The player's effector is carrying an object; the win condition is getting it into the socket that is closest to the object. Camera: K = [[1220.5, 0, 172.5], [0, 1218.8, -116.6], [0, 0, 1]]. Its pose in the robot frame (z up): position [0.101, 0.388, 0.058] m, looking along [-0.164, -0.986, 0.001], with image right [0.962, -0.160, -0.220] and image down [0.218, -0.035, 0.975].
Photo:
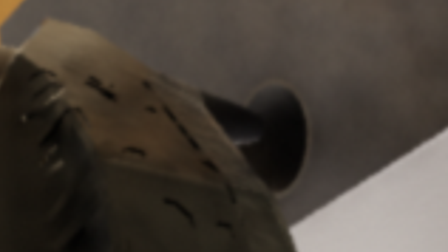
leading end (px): (255, 126)
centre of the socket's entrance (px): (272, 138)
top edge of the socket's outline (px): (276, 84)
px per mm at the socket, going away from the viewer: 5.0
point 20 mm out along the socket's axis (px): (139, 126)
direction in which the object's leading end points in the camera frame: [0.84, 0.21, 0.50]
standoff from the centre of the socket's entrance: 0.005 m
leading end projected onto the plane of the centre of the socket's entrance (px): (289, 130)
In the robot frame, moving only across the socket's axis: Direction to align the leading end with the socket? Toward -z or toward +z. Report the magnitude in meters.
0.002 m +z
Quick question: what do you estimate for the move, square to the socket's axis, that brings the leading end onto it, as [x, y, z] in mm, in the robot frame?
[-1.9, -2.2, 2.0]
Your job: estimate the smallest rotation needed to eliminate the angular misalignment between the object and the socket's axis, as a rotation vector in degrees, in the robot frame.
[1, 1, -2]
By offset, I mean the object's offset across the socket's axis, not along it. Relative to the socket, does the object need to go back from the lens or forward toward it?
Back from the lens, 3 mm.
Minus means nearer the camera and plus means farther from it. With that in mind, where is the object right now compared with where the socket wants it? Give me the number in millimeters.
-3 mm
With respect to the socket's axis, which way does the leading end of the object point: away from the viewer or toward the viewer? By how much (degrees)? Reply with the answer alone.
2.0° toward
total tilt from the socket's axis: 2.5°
